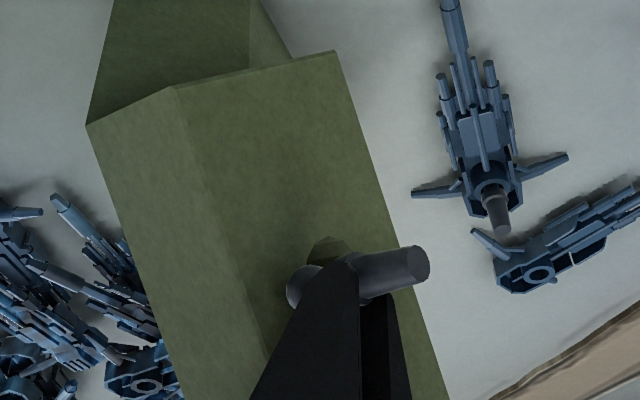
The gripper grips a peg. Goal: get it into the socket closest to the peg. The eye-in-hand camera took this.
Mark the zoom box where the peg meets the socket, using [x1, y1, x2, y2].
[130, 10, 520, 400]
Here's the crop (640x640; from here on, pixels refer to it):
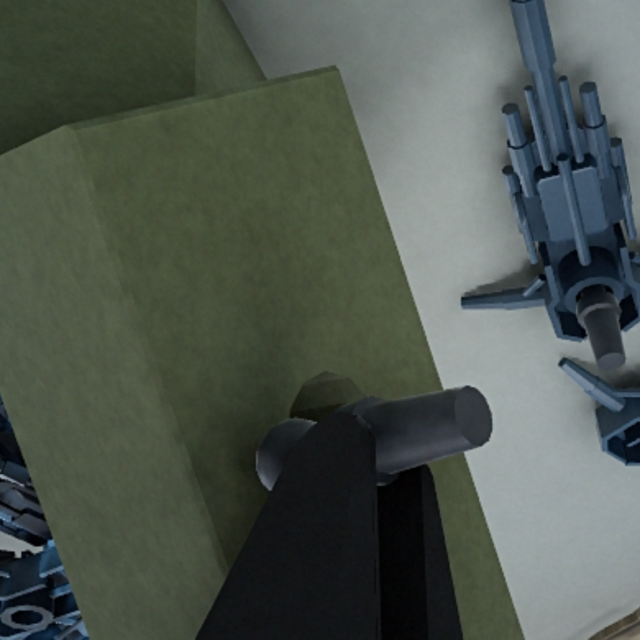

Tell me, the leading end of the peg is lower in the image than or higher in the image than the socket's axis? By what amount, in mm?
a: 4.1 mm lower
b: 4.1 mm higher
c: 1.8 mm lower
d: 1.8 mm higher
c

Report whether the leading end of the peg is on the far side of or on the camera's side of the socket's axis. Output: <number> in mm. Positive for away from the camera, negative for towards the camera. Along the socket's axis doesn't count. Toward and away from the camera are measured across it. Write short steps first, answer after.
Leading end at (268, 467), socket at (335, 438)
Gap along the axis ≈ 2.9 mm
Pushed straight in, it lands at (246, 469)
Its miss has a component of 92.5 px towards the camera
Scale that way ≈ 7.38 px/mm
Offset = 92.5 / 7.38 = 12.5 mm
Answer: -12.5

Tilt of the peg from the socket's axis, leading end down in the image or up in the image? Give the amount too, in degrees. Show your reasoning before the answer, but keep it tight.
Leading end at (268, 467)
20 mm back along its center line: (443, 424)
If it were straight, that would be at (447, 445)
The difference has a component of 21.4 px up in the image
At about 12.88 px/mm, that's 21.4 / 12.88 = 1.7 mm
Its rear end leans asin(1.7 / 20) = 5° that way, so its leading end points down in the image
Answer: Down, 5 deg
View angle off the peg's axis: 45 deg
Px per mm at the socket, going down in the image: 10.2
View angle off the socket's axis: 48 deg
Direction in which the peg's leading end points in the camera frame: [-0.71, 0.25, 0.66]
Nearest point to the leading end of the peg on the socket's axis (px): (357, 435)
